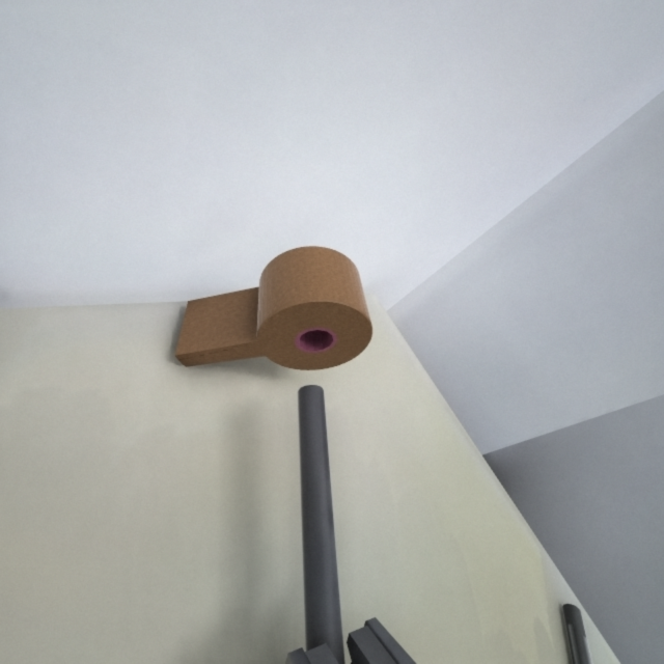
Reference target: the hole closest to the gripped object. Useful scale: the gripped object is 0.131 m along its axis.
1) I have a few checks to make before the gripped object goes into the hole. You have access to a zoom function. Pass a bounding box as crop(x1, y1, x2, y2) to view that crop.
crop(200, 270, 390, 460)
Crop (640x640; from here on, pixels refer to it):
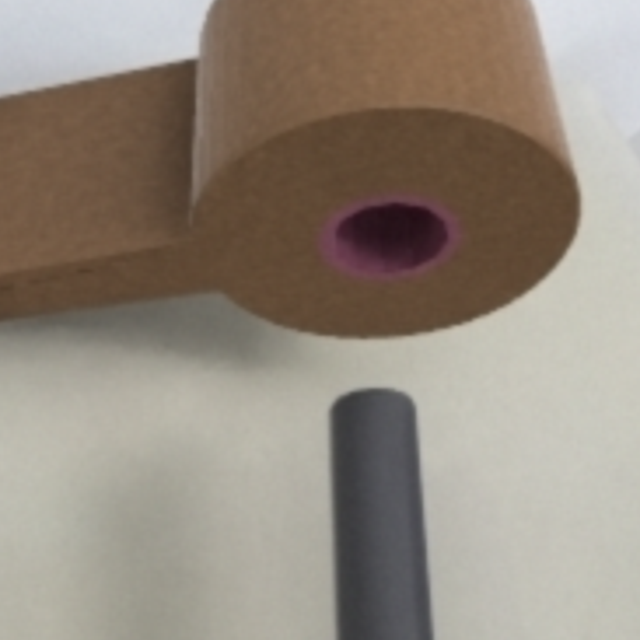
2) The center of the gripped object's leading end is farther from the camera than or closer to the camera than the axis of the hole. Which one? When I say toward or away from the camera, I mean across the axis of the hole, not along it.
farther
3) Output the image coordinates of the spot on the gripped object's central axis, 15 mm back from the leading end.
[378, 520]
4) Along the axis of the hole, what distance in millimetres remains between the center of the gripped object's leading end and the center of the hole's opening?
20 mm
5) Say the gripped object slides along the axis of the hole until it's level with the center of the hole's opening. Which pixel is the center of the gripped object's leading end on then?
[361, 268]
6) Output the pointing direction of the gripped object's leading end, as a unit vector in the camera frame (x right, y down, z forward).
[-0.09, -0.86, 0.50]
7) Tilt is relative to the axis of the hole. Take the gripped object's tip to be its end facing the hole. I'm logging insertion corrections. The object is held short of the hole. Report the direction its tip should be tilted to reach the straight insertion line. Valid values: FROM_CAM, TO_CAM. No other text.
FROM_CAM
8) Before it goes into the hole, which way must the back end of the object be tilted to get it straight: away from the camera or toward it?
The back end must be tilted 7.4° toward the camera.
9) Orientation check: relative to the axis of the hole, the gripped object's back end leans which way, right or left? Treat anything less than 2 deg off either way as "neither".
neither
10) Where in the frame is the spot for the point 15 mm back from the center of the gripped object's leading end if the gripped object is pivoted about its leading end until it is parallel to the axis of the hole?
[380, 515]
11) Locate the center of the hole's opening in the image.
[390, 239]
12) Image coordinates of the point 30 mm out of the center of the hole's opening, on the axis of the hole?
[410, 450]
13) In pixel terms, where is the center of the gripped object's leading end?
[371, 399]
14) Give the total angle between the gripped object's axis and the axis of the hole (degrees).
7.5
